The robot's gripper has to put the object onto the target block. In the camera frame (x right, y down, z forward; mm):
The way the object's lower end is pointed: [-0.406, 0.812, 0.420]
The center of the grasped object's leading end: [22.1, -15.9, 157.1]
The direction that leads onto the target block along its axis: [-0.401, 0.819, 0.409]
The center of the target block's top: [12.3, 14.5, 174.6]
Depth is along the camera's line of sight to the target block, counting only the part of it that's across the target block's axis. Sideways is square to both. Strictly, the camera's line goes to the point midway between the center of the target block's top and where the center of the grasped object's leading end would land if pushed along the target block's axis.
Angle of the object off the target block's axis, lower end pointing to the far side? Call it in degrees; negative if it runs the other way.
+1
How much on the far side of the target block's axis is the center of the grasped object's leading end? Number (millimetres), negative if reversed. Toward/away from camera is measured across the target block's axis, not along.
-3.4
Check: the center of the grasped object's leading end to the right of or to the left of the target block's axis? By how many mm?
4.3 mm left
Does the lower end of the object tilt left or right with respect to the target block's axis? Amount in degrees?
1° left
